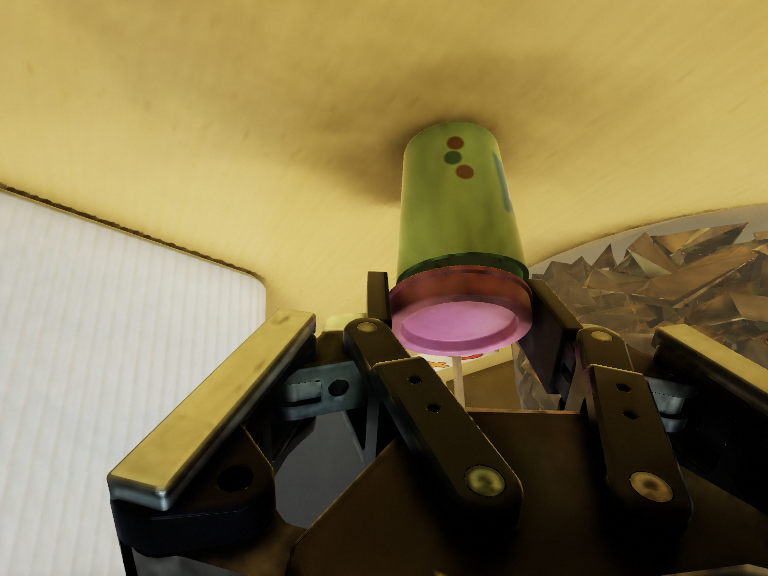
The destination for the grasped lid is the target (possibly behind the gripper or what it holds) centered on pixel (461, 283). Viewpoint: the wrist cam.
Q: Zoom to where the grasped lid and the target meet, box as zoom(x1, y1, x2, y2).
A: zoom(290, 160, 540, 410)
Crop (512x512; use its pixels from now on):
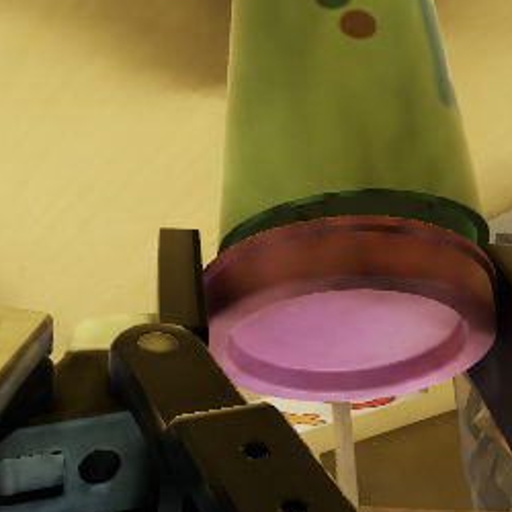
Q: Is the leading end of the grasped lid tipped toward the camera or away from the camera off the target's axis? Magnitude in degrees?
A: away, 6°
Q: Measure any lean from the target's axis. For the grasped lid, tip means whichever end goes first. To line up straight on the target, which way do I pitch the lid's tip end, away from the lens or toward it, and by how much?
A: Toward the lens, 6°
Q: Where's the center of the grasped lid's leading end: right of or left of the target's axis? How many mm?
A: left, 2.2 mm
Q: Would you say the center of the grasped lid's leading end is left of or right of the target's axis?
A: left
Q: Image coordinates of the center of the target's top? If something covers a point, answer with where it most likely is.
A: [351, 253]
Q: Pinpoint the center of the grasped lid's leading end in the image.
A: [341, 295]
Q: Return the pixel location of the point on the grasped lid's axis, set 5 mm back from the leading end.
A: [343, 323]
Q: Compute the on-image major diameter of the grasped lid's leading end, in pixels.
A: 305 px
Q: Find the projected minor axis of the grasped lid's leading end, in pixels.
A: 141 px
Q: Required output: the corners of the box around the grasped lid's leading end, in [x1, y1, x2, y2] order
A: [191, 214, 495, 358]
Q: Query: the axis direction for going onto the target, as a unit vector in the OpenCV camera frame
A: [-0.01, -0.91, 0.41]
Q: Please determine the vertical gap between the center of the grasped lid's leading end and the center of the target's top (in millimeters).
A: 7.6 mm
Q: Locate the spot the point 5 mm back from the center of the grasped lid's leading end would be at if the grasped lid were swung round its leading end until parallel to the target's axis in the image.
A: [343, 324]
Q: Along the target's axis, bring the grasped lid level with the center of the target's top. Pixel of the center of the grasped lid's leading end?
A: [337, 253]
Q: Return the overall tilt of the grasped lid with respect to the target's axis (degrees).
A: 6°
